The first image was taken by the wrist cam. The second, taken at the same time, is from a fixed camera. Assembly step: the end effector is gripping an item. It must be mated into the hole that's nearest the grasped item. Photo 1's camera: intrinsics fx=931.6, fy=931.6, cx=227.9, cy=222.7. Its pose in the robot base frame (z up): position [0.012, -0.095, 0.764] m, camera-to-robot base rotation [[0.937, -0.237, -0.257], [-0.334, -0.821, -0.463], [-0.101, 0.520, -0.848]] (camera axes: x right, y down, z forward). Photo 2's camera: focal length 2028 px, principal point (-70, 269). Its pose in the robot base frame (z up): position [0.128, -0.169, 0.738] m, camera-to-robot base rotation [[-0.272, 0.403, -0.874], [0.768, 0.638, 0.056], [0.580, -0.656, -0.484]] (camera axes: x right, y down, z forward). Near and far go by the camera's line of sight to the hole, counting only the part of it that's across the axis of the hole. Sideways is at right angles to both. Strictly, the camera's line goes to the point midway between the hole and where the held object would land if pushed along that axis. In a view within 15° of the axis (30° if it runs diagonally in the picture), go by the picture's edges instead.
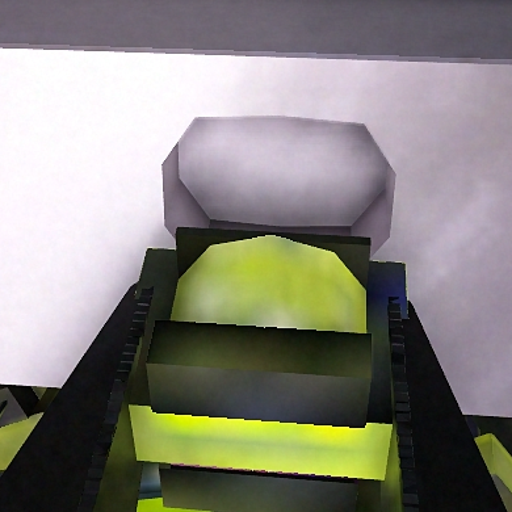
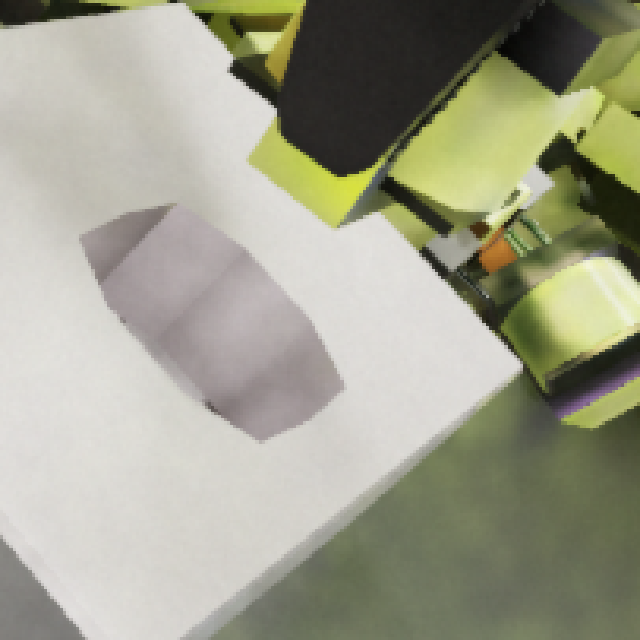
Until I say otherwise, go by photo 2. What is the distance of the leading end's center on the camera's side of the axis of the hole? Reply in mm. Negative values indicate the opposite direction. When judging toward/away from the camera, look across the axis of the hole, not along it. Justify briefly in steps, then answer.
Photo 2: leading end at (350, 172), hole at (216, 314)
Photo 1: leading end at (274, 283), hole at (276, 201)
Let g be the gap along the axis, d the offset away from photo 2's camera, and s the offset downward in photo 2
s ≈ -0.4 mm
In photo 2 it looks 13.7 mm out along the axis: 0.91 g + 0.41 d = 13.7
In photo 1 it looks 0.7 mm across the axis (right is positive): -0.98 d - 0.22 s = 0.7
Solving: g = 15.3 mm, d = -0.6 mm
Final answer: 0.6
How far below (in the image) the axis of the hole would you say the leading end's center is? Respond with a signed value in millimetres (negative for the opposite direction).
-0.4
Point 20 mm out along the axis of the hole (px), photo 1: (264, 309)
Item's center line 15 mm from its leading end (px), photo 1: (261, 408)
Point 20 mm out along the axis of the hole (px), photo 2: (402, 129)
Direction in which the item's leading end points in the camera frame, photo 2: [-0.47, 0.77, 0.43]
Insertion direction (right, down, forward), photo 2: [-0.58, 0.66, 0.48]
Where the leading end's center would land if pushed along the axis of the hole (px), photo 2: (210, 313)
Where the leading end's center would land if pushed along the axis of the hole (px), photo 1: (282, 203)
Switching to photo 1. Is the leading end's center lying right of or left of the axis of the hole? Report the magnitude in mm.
Right, 0.7 mm
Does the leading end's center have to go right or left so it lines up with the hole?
Left
